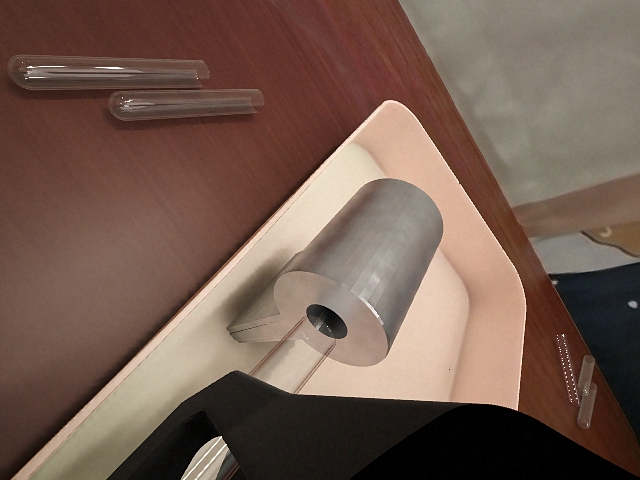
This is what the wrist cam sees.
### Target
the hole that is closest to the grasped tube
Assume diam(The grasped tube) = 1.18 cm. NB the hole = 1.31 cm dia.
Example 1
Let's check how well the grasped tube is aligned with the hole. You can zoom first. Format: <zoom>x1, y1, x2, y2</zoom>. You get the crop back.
<zoom>240, 290, 370, 420</zoom>
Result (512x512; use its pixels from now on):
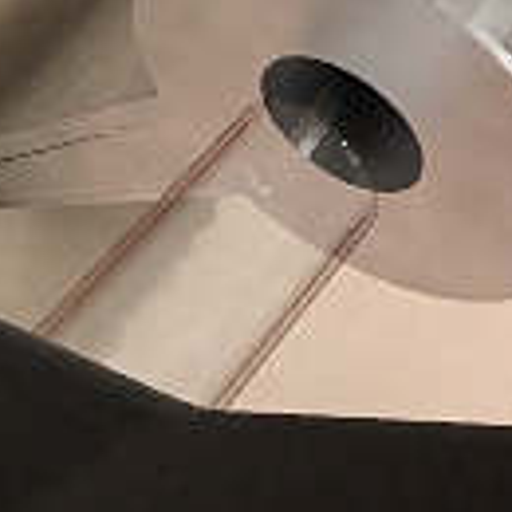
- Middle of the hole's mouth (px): x=339, y=125
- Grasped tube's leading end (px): x=307, y=167
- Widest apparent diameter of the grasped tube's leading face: 171 px
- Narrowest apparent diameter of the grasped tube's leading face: 94 px
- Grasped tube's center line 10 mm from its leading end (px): x=221, y=266
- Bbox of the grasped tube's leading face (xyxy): [240, 97, 379, 235]
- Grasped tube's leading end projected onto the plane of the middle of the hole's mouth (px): x=327, y=137
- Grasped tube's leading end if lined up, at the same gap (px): x=319, y=155
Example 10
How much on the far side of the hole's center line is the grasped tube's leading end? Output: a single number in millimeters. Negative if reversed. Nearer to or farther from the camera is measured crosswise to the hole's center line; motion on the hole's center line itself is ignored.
+2
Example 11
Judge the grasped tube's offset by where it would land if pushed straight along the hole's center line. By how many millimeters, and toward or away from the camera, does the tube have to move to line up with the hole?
2 mm toward the camera.
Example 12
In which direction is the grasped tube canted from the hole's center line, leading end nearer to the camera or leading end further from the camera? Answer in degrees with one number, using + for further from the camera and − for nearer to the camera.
+5
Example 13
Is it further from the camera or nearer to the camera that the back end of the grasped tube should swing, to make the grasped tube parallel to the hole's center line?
Further
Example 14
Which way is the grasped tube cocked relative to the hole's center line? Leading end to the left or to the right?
Right
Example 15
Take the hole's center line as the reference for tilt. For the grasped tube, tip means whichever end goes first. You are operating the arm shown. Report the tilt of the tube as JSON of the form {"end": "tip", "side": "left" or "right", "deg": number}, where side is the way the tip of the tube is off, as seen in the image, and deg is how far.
{"end": "tip", "side": "right", "deg": 6}
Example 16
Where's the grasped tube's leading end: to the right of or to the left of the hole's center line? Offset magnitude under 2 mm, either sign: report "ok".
ok
